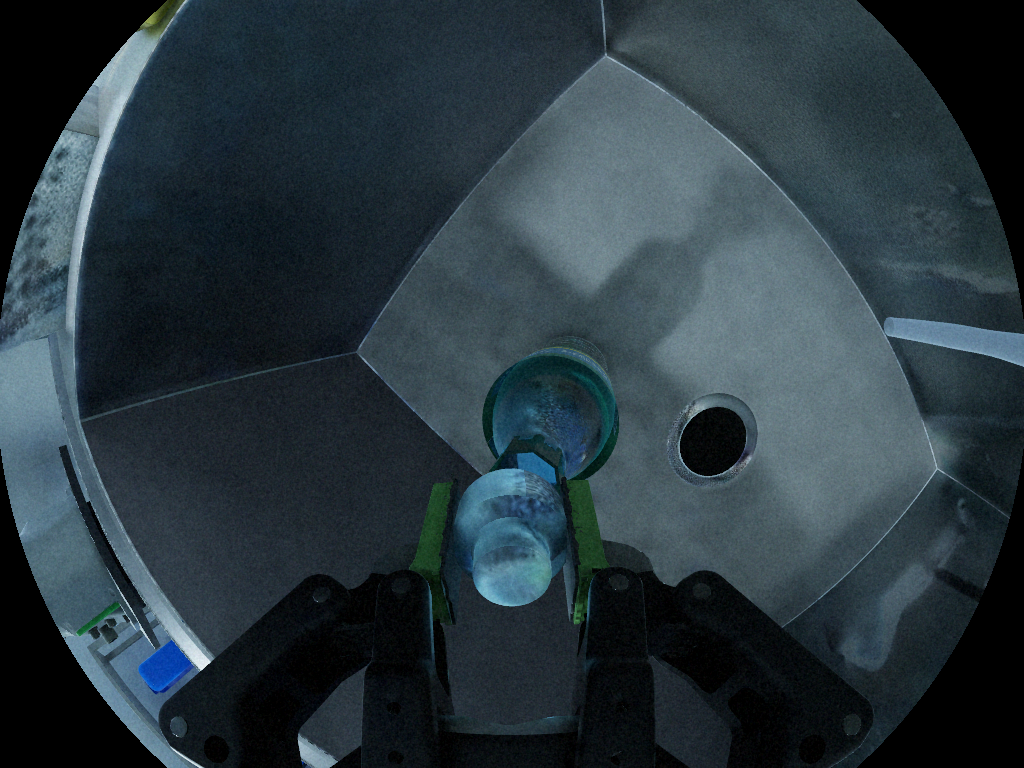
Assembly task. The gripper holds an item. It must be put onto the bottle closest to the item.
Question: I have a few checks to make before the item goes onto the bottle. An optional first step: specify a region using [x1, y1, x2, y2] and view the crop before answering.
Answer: [410, 390, 630, 610]
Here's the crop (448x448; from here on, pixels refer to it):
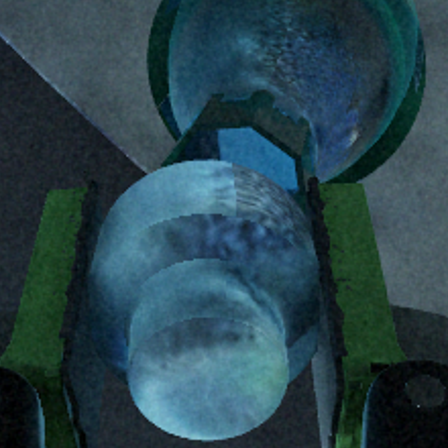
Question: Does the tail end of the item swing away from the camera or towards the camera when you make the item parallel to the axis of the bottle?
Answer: Away
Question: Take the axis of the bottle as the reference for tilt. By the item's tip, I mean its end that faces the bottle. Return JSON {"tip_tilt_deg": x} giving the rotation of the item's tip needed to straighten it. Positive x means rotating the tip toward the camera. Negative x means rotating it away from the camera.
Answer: {"tip_tilt_deg": 12}
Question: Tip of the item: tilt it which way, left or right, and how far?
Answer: 10° to the right
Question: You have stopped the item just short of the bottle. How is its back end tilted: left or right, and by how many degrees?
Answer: Right, 10°
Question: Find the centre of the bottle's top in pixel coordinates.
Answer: [234, 187]
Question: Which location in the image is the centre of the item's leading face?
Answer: [205, 257]
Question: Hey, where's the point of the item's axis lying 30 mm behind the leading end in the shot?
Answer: [207, 359]
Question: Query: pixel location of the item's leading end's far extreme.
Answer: [171, 341]
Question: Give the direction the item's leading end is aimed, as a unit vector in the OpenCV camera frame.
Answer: [-0.01, -0.08, 1.00]
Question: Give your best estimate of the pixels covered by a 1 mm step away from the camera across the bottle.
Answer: 4.5
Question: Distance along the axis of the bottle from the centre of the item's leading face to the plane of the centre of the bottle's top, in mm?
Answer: 24.5 mm
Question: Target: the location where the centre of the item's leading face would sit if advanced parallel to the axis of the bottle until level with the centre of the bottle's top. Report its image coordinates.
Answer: [235, 190]
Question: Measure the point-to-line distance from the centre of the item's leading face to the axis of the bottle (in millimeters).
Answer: 0.5 mm
